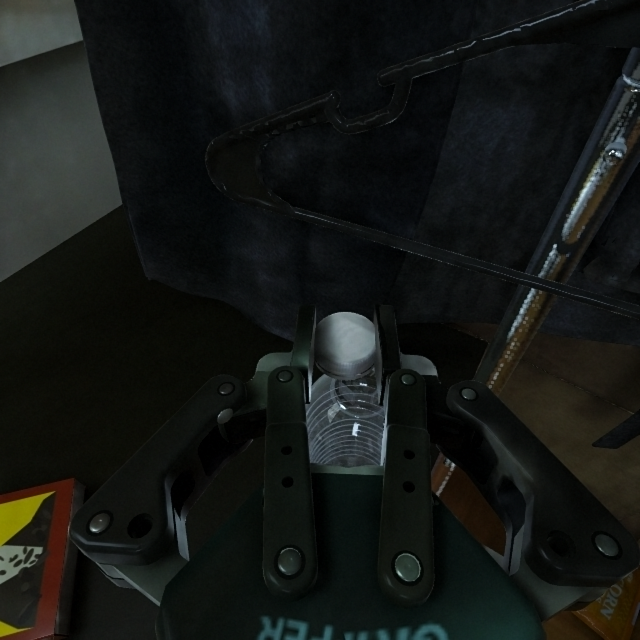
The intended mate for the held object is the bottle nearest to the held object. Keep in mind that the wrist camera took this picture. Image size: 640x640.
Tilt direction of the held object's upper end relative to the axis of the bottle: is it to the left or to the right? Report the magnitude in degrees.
0°
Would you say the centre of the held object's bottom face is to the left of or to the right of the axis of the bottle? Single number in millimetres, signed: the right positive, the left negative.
-8.2
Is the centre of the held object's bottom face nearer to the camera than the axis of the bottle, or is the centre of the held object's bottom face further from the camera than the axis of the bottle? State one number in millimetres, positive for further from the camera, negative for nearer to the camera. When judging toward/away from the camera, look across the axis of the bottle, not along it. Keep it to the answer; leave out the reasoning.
2.7
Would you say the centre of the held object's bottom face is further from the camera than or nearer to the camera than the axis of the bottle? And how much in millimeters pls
2.7 mm further
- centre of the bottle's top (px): (362, 375)
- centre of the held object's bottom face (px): (345, 352)
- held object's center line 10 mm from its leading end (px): (345, 338)
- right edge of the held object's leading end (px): (378, 354)
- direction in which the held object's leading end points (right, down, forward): [0.03, 0.64, 0.76]
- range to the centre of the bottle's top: 18.7 cm
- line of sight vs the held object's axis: 36°
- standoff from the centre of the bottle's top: 12.7 mm
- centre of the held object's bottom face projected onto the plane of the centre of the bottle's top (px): (344, 368)
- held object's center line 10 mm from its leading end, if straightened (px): (345, 338)
